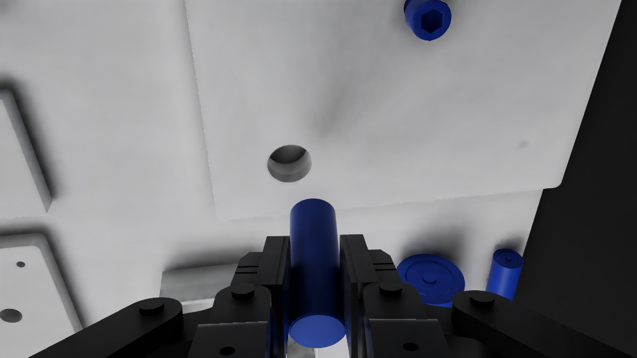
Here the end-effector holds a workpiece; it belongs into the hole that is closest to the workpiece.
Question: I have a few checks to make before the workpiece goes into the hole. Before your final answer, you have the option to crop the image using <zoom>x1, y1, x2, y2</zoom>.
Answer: <zoom>220, 108, 470, 358</zoom>
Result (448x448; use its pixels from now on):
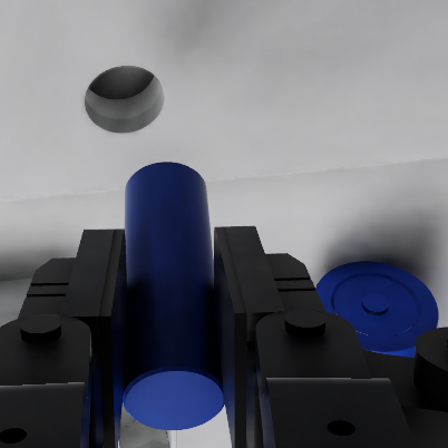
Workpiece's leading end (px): (165,191)
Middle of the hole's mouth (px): (125,100)
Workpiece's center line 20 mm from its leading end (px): (168,265)
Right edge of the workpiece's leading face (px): (206,186)
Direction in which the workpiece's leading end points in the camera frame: [-0.04, -0.61, 0.79]
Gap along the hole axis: 26 mm
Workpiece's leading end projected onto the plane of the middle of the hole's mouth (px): (148,117)
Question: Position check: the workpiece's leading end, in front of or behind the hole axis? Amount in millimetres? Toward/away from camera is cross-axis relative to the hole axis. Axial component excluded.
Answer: 6 mm behind
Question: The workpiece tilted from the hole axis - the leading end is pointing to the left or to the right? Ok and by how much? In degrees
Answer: 7° right
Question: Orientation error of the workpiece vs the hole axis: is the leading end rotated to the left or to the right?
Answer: Right
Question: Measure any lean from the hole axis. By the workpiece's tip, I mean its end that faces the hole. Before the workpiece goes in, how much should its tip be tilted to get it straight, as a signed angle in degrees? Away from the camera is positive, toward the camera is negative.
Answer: +2°
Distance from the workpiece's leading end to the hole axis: 7 mm
